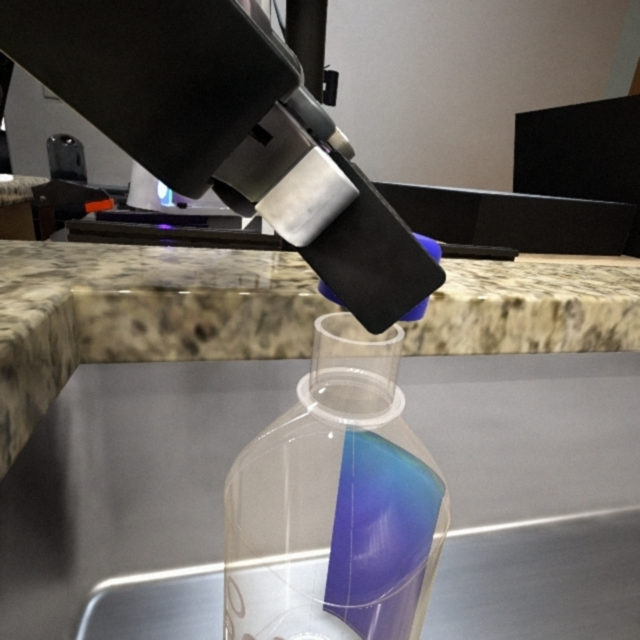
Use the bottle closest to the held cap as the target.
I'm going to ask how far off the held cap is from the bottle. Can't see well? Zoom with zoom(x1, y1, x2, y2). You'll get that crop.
zoom(270, 180, 460, 370)
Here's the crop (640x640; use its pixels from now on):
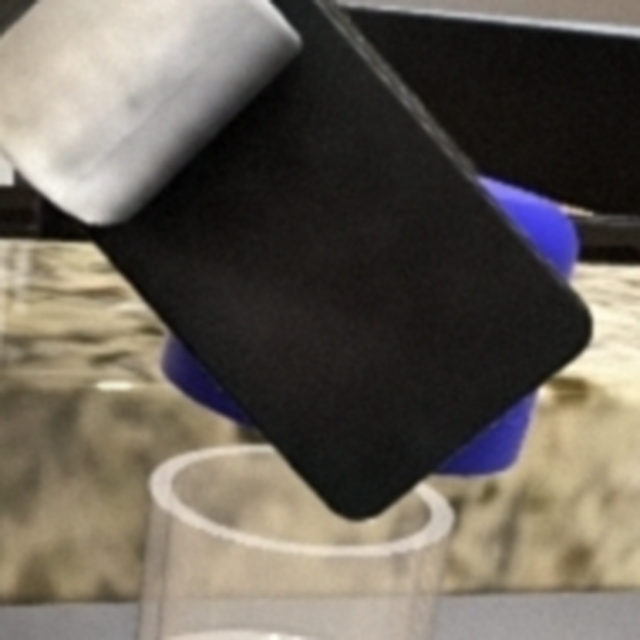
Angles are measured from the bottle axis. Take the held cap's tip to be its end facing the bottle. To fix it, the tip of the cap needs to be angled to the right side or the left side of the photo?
It needs to be angled to the right side.
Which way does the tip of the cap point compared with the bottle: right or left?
Left
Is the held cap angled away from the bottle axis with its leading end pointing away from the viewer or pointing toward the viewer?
Toward
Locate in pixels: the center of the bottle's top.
(300, 495)
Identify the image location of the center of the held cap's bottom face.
(336, 407)
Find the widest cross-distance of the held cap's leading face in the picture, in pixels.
371
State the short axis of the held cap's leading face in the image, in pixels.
88
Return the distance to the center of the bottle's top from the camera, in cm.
11.6 cm
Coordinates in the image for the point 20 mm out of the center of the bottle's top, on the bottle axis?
(331, 256)
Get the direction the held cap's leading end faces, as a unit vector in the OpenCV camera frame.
[-0.23, 0.92, 0.31]
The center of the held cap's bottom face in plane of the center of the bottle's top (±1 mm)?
No
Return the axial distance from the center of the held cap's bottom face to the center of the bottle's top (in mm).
7.7
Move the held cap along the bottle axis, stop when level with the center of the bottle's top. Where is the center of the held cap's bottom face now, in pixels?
(324, 495)
